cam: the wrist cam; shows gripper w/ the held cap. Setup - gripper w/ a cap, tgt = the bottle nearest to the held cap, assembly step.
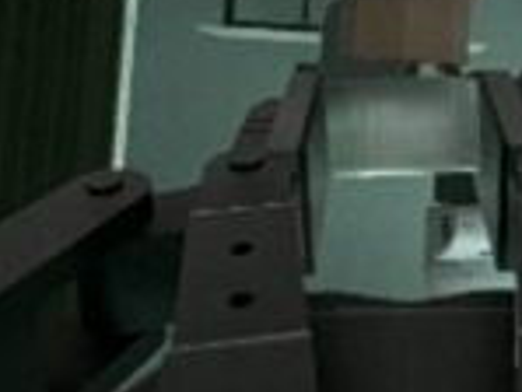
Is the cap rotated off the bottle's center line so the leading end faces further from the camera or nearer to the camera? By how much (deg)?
Further, 7°

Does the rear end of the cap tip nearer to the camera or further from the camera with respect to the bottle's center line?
Nearer

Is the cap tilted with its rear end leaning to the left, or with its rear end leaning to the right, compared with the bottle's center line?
Right
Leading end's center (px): (401, 85)
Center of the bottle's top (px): (402, 61)
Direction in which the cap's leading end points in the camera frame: [-0.04, -0.98, 0.18]
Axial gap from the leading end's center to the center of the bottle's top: 4 mm
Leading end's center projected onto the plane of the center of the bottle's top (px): (403, 62)
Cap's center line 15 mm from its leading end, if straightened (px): (396, 165)
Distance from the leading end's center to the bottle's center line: 5 mm
